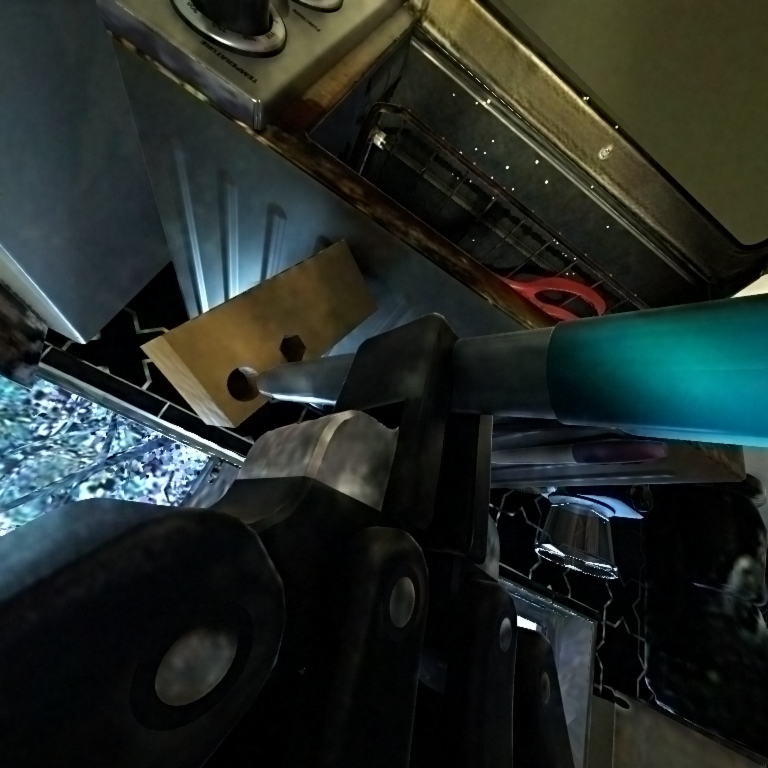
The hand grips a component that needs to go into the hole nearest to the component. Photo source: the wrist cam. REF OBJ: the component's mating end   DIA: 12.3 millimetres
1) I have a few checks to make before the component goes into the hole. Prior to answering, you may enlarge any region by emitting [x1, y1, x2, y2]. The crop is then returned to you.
[230, 310, 370, 450]
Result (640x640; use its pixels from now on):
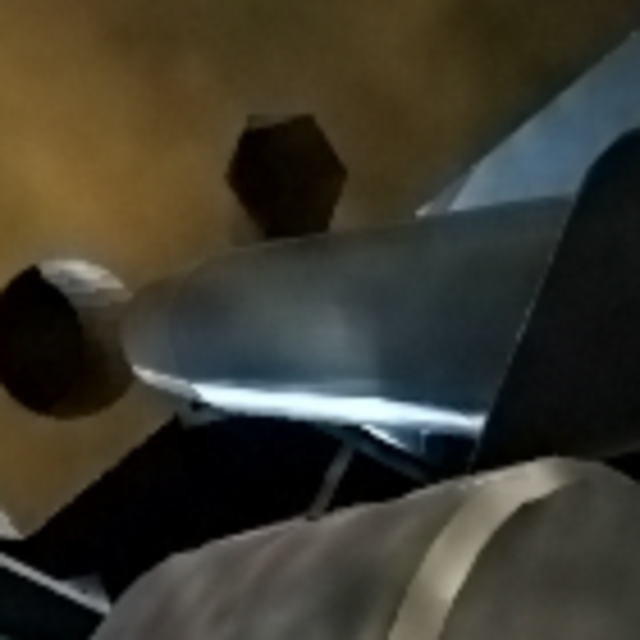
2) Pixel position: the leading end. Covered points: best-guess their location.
(174, 332)
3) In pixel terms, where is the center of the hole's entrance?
(69, 339)
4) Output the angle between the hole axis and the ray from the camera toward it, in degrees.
24 degrees
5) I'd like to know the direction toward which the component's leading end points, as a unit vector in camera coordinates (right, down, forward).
[-0.71, 0.01, 0.70]
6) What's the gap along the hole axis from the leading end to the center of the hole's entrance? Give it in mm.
15.5 mm
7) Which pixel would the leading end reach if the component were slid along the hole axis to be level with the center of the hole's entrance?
(87, 340)
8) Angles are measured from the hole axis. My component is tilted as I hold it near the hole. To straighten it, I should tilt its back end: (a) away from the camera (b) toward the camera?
a
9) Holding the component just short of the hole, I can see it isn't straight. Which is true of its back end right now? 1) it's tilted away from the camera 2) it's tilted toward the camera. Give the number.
2
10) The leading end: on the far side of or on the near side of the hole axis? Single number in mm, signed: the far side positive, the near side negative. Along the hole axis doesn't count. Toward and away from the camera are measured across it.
1.6
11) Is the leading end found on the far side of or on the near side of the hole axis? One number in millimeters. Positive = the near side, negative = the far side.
-1.6
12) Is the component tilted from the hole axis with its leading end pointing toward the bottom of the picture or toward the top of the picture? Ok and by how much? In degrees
up, 1 degree
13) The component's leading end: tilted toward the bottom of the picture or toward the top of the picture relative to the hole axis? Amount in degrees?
up, 1 degree
